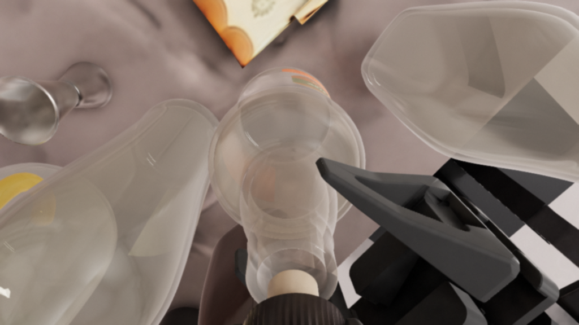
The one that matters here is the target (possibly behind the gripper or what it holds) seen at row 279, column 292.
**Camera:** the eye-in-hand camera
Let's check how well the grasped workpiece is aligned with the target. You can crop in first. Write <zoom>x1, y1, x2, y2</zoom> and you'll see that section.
<zoom>230, 185, 370, 325</zoom>
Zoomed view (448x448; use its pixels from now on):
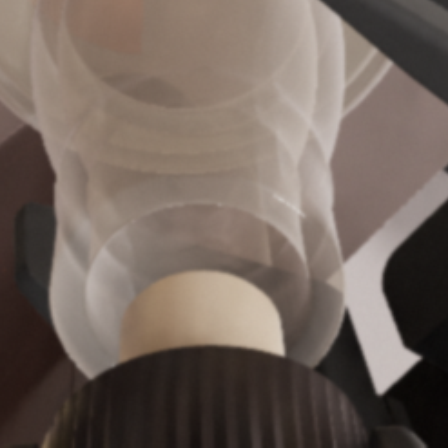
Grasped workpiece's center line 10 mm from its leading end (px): (203, 409)
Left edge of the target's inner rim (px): (83, 308)
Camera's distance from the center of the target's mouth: 13.0 cm
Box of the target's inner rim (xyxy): [84, 207, 311, 393]
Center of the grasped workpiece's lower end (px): (200, 323)
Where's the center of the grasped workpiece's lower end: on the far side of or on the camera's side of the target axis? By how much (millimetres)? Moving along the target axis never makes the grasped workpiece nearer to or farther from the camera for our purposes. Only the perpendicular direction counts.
Camera's side, 2 mm
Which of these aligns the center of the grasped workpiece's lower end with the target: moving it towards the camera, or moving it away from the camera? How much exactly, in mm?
Away, 2 mm
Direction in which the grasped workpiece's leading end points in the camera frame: [-0.03, -0.48, 0.87]
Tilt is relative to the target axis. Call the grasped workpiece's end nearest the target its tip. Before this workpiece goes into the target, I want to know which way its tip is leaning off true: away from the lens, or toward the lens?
Toward the lens
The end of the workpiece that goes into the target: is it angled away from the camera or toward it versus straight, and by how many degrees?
Toward the camera, 8°
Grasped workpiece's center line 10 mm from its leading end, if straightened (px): (203, 398)
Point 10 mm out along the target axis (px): (201, 372)
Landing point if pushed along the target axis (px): (198, 289)
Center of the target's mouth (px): (198, 303)
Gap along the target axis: 5 mm
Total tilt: 8°
